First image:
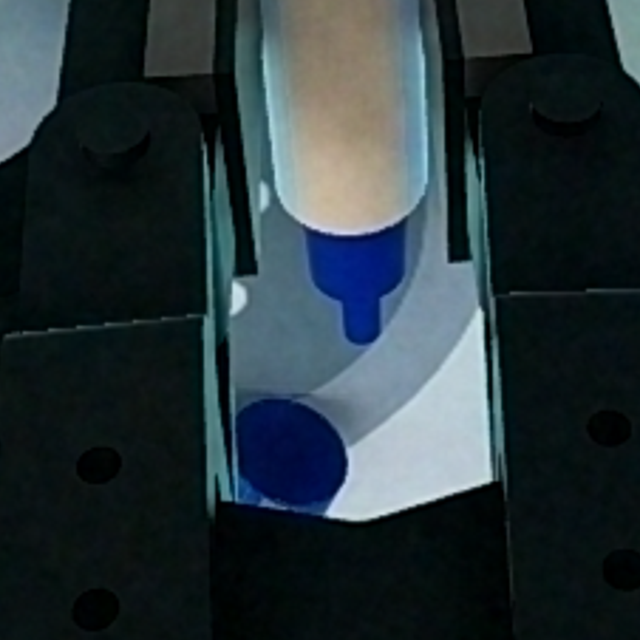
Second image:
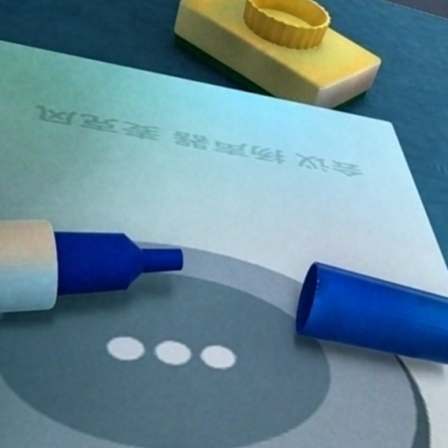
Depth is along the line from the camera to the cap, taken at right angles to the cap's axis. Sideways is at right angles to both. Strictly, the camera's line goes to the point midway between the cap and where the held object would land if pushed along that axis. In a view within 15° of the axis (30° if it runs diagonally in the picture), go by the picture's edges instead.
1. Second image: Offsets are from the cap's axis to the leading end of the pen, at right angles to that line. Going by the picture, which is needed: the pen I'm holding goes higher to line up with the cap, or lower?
lower
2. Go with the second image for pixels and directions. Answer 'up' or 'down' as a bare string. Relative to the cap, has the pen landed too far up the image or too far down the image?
up
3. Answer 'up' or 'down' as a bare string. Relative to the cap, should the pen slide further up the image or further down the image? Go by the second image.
down
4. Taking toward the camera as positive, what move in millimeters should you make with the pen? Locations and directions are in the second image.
-1.3 mm
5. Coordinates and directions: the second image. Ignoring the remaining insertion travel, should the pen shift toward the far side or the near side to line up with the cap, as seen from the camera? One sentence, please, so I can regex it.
It should shift toward the far side.
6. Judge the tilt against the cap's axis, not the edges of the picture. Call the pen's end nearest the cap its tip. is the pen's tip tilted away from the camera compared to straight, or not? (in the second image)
yes
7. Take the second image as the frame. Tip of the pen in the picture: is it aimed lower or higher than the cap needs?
higher
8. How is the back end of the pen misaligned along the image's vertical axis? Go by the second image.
Tilted down
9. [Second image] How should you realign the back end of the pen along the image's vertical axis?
Tilt it up
